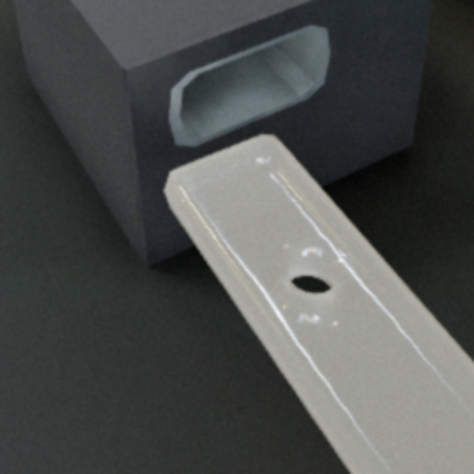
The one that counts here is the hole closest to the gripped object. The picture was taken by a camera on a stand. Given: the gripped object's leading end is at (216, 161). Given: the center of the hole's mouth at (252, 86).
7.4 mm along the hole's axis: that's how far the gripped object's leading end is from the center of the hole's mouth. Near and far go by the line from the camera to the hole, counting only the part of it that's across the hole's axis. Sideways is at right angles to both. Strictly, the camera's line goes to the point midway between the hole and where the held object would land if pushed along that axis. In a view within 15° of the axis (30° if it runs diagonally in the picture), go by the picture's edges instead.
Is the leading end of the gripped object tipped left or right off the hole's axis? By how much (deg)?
Right, 1°
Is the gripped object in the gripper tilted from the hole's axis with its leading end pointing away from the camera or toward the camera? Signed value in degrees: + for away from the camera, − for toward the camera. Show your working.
If it were straight, the gripped object would be seen about 53° from end-on
It's seen about 54° from end-on
Its back end leans 54 - 53 = 1° away from the camera, so its leading end points toward the camera
=> -1
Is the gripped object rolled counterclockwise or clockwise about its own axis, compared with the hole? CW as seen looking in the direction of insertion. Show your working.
Across its leading end, its midline runs from (159, 183) to (270, 140)
Matched to the hole, that would run from (159, 185) to (270, 138)
So it's rolled about 3° clockwise
=> Clockwise
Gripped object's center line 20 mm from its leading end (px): (309, 284)
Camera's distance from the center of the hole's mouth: 12.0 cm
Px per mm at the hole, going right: 7.6
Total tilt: 2°
